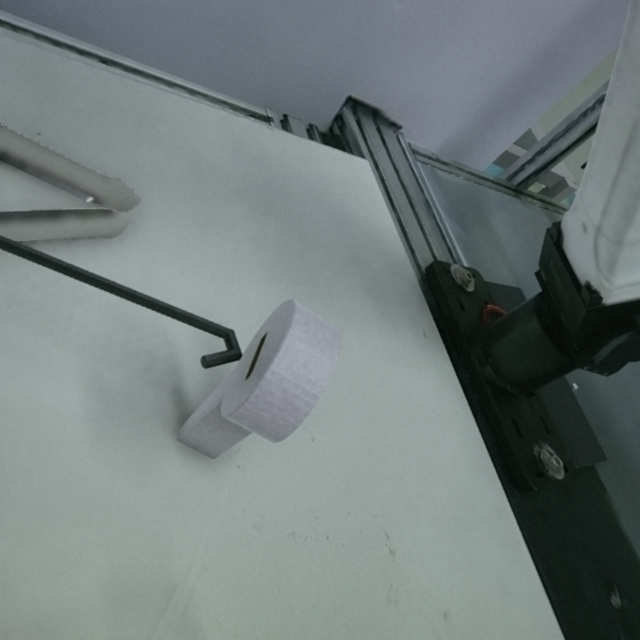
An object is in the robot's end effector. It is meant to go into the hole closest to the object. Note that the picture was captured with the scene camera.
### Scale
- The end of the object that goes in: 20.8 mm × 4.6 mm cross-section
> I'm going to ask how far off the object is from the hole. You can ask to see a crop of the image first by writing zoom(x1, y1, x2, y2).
zoom(60, 210, 310, 460)
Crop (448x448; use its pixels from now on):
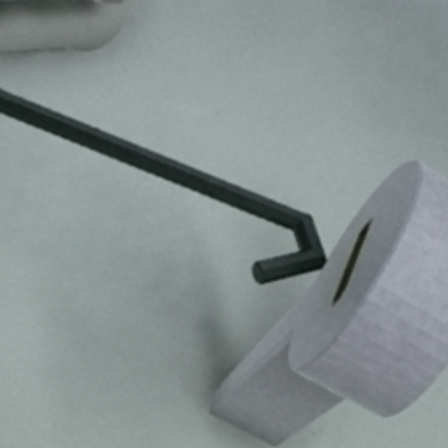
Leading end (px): (326, 262)
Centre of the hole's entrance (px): (352, 261)
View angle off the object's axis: 85.7 deg
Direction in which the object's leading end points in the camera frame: [0.90, 0.39, 0.19]
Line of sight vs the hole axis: 77.7 deg
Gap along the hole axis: 4.4 mm
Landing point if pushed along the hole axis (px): (344, 273)
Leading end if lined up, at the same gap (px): (334, 250)
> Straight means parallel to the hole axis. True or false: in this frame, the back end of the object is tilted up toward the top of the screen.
False
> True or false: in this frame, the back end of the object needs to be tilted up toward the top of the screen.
True
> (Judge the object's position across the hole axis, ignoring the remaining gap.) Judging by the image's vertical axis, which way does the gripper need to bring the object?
Up
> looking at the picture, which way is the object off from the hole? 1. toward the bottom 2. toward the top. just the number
1
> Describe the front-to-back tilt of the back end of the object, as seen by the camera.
Leaning away from the camera
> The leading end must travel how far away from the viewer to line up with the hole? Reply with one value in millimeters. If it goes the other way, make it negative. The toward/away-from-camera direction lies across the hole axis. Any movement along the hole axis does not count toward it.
-0.8
